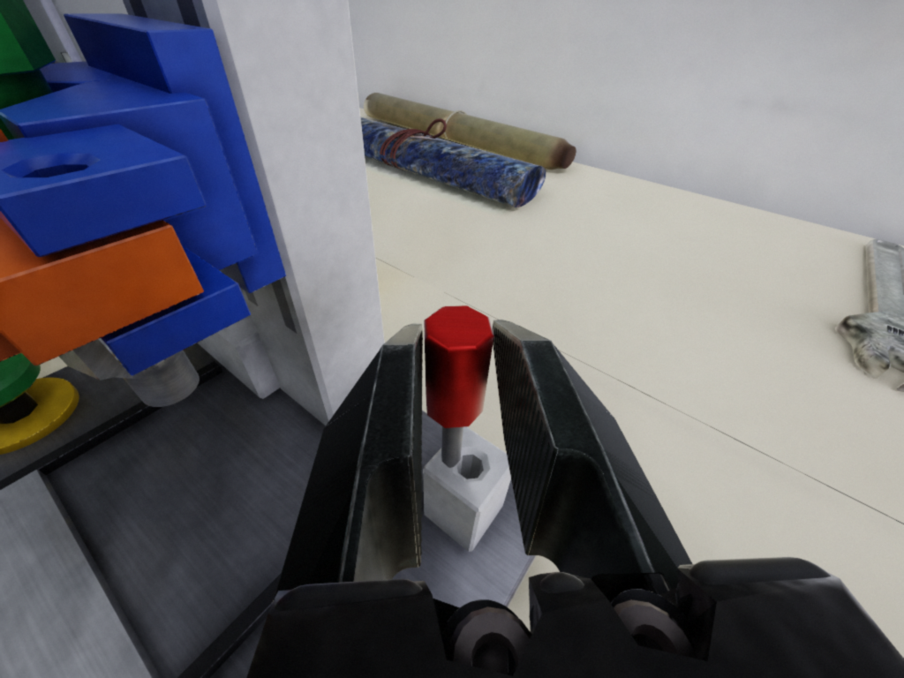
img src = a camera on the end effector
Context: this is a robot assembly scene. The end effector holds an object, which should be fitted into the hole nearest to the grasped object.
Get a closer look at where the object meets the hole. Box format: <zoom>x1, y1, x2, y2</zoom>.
<zoom>390, 390, 520, 520</zoom>
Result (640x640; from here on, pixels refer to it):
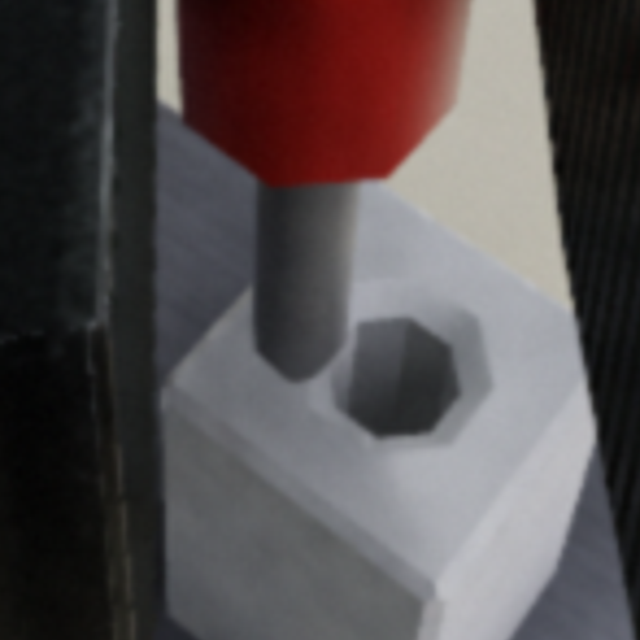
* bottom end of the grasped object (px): (296, 366)
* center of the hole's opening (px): (395, 361)
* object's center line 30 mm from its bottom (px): (311, 109)
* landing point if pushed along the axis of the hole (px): (295, 388)
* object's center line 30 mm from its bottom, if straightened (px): (317, 99)

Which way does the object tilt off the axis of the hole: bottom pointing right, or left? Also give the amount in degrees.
0°

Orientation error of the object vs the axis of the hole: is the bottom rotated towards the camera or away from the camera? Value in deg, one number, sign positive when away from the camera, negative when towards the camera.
1

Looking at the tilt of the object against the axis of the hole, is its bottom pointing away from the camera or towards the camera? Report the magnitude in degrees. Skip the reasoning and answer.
away, 1°

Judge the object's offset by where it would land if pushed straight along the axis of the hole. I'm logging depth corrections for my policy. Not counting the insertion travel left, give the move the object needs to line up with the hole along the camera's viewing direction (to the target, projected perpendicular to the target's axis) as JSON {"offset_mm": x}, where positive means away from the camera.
{"offset_mm": 3.0}
